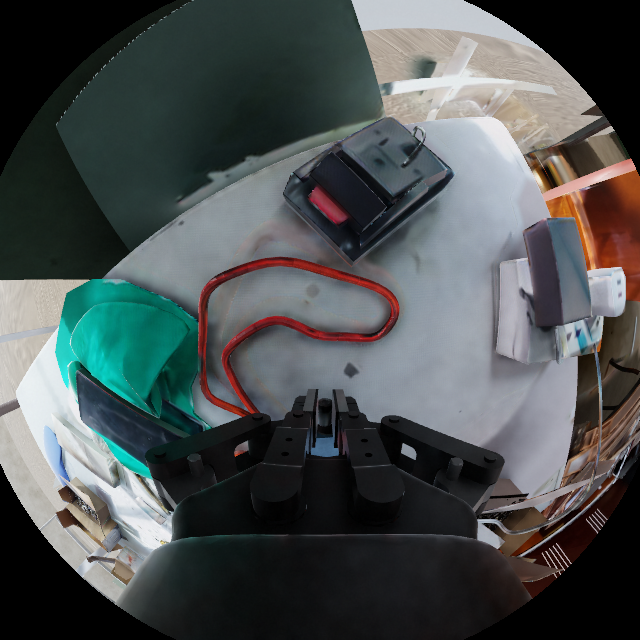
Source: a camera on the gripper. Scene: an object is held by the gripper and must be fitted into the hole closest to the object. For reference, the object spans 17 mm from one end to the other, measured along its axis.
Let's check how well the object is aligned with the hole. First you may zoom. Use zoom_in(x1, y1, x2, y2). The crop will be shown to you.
zoom_in(280, 350, 380, 450)
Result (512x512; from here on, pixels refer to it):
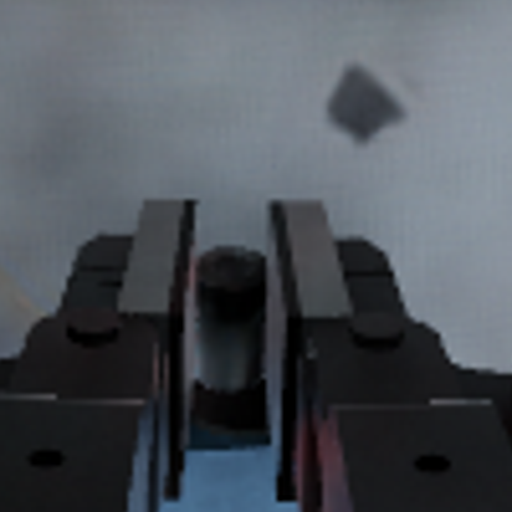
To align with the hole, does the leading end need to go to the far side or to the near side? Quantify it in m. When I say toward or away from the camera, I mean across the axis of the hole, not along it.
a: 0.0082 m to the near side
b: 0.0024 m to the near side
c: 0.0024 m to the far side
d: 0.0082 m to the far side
b
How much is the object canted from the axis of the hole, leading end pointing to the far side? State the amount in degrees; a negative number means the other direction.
7
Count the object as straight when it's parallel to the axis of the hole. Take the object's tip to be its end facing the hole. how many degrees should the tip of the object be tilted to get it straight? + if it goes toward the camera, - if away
+7°
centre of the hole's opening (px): [243, 401]
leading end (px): [228, 375]
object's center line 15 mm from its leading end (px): [231, 281]
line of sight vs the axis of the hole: 58°
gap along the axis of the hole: 0.0026 m
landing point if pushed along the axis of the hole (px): [227, 391]
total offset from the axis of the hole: 0.0032 m
